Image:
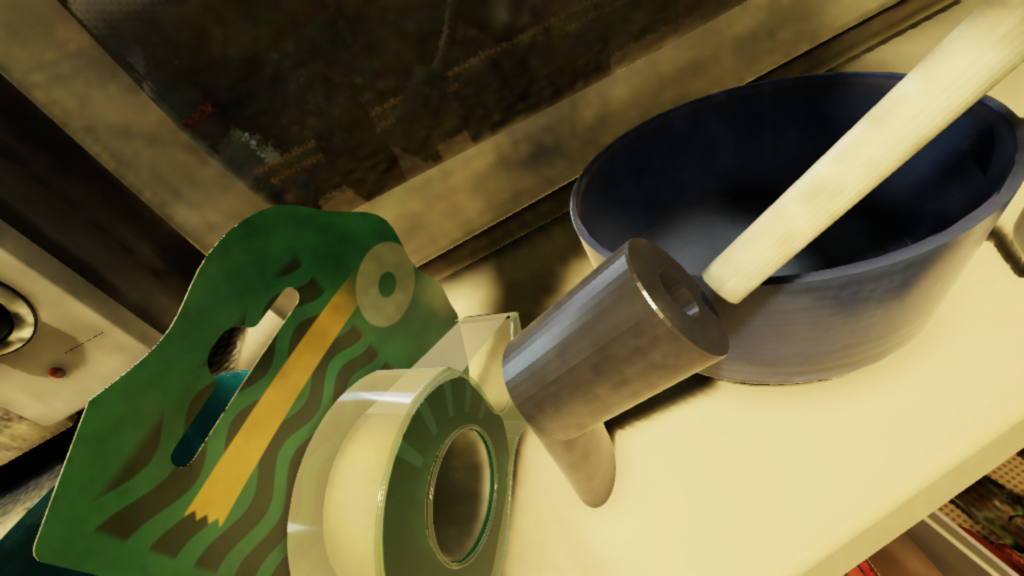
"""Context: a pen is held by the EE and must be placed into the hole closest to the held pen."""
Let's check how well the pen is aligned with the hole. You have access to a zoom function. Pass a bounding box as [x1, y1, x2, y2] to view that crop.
[590, 120, 910, 440]
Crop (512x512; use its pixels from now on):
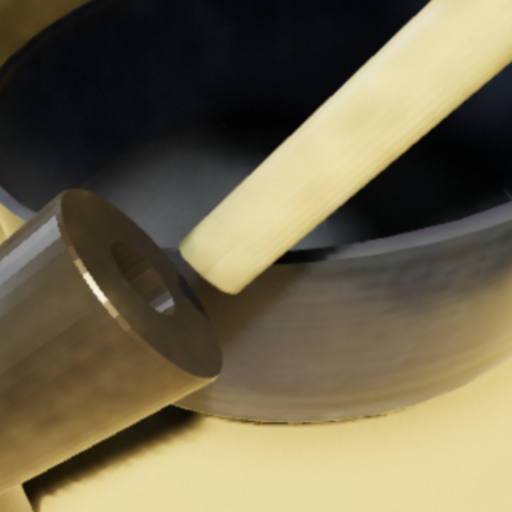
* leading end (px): x=205, y=269
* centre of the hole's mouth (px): x=142, y=276
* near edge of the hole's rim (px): x=129, y=284
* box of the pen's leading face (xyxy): [176, 244, 235, 296]
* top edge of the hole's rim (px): x=113, y=240
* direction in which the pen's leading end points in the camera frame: [-0.47, 0.69, 0.55]
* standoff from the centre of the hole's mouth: 5.8 mm
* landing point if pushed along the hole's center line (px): x=161, y=298
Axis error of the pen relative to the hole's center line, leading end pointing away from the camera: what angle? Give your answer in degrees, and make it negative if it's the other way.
2
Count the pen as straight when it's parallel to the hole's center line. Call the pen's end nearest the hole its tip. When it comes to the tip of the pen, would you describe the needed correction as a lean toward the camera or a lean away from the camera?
Toward
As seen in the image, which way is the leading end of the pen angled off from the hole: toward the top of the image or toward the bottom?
bottom
